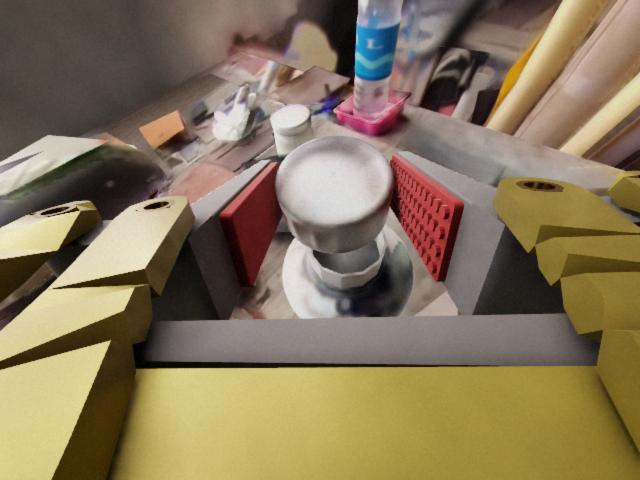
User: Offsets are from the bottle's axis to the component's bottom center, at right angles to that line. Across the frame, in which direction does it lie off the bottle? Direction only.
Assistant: left

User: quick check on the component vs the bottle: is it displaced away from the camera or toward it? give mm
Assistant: away from the camera, 6.3 mm

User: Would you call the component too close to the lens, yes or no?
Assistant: No

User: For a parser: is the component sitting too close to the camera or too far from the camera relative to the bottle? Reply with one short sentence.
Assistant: It is too far from the camera.

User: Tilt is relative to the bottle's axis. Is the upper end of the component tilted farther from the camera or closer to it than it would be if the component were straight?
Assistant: closer
